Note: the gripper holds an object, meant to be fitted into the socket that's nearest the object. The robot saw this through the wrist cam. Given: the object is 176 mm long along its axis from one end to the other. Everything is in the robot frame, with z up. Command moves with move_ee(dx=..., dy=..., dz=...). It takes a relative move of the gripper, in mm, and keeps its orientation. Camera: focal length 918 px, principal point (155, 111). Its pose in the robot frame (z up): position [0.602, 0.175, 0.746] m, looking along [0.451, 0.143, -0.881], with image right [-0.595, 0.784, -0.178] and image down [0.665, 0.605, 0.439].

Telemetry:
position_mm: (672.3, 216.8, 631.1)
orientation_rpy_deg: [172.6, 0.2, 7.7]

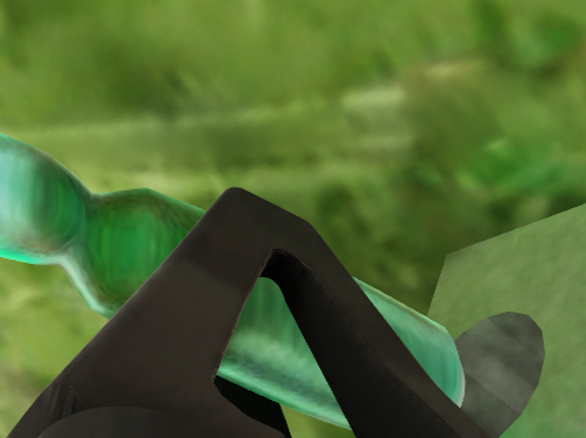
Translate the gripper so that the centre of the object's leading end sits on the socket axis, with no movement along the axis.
move_ee(dx=-3.2, dy=0.0, dz=-5.0)
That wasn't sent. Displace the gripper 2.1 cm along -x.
move_ee(dx=-21.0, dy=0.0, dz=0.0)
